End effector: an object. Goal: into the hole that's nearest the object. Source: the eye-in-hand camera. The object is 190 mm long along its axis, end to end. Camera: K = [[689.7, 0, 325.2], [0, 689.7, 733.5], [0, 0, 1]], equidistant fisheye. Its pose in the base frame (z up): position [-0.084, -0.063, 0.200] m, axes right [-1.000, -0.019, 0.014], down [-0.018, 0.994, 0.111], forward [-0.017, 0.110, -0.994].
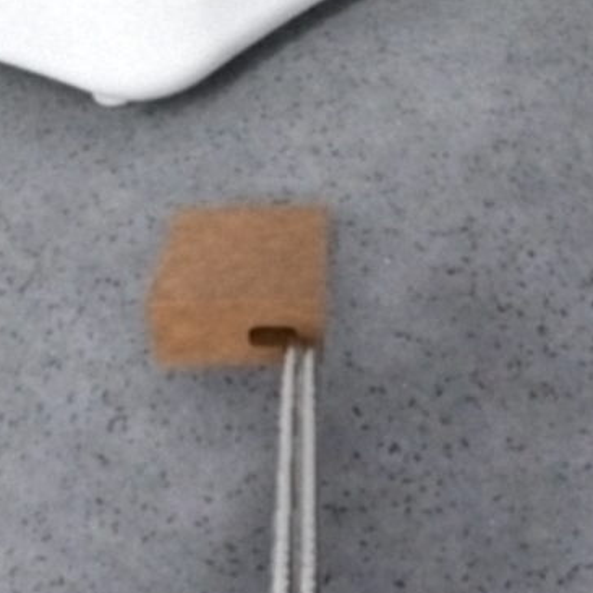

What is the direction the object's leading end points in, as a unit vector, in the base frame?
[0.01, -0.96, -0.28]
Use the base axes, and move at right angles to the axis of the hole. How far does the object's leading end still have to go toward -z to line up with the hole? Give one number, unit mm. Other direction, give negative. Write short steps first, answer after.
Move to the right ≈ -6.6 mm, along [-1.00, 0.03, -0.07]
Move away from the viewer ≈ 0.7 mm, along [0.08, 0.42, -0.90]
z: -6.6 × -0.07 + 0.7 × -0.9 = -0.2 mm
Final answer: 0.2
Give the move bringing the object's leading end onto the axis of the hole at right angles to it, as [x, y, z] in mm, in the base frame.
[6.7, 0.1, -0.1]
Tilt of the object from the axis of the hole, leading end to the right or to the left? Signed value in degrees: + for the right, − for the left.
-1
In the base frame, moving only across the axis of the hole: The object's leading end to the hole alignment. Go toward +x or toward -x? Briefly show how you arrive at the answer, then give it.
Move to the right ≈ -6.6 mm, along [-1.00, 0.03, -0.07]
Move away from the viewer ≈ 0.7 mm, along [0.08, 0.42, -0.90]
x: -6.6 × -1.0 + 0.7 × 0.08 = 6.7 mm
Final answer: +x
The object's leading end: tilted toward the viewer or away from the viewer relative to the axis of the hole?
Toward
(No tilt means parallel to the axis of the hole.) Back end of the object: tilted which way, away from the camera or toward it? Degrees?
Away from the camera, 9°
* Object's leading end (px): (301, 340)
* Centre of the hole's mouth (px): (273, 336)
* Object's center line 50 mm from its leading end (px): (296, 521)
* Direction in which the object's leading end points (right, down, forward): [0.00, -0.98, 0.18]
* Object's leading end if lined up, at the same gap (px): (272, 340)
